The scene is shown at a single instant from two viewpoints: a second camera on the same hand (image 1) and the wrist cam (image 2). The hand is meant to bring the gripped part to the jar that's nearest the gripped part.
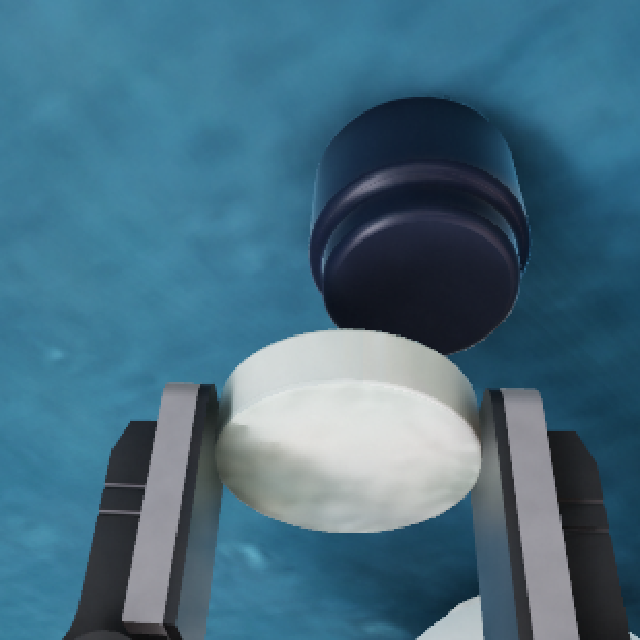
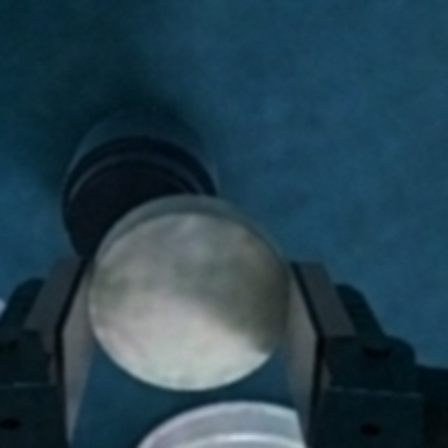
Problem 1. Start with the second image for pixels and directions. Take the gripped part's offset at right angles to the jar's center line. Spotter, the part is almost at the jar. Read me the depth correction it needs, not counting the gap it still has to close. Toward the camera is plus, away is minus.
-3 mm
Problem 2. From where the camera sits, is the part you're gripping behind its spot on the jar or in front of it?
In front
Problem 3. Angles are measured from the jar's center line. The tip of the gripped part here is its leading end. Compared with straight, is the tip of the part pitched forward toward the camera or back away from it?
The tip is pitched back away from the camera.
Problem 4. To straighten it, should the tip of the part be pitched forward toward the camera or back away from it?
The tip should be pitched forward toward the camera.
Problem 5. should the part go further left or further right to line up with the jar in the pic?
further left
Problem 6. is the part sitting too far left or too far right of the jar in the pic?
too far right
